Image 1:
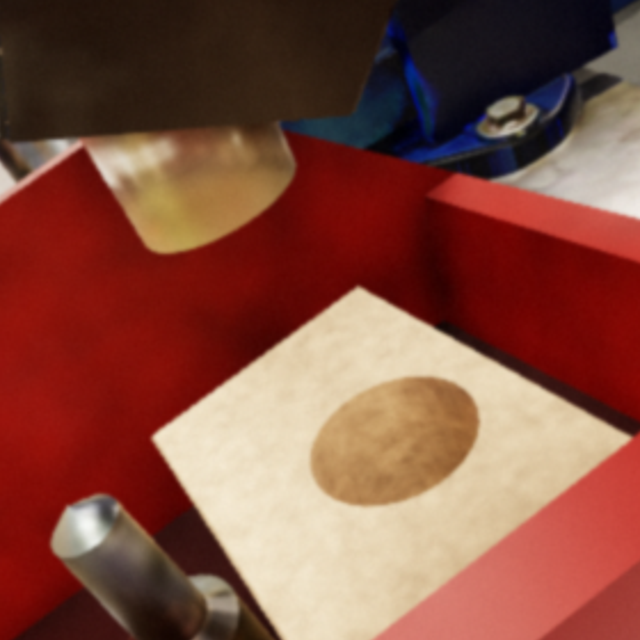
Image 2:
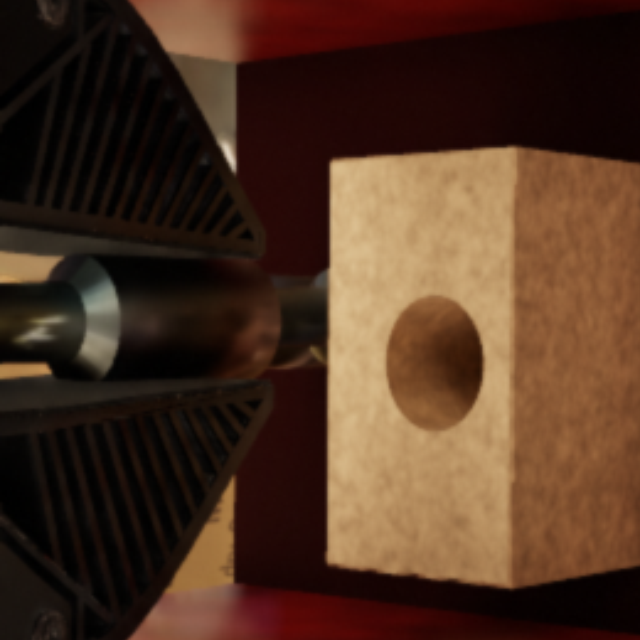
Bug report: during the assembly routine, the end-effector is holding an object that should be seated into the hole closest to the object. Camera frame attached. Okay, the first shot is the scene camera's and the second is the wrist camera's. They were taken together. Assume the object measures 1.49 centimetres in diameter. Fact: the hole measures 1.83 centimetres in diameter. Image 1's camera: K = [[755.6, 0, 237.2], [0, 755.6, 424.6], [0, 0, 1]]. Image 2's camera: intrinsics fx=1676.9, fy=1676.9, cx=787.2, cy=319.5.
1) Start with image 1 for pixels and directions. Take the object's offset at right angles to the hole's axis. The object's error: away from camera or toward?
Away from the camera.
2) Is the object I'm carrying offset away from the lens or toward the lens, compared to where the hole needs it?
It's offset away from the lens.
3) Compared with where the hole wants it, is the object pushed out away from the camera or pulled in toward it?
Pushed out
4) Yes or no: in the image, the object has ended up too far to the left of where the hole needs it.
Yes
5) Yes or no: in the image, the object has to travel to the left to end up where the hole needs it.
No
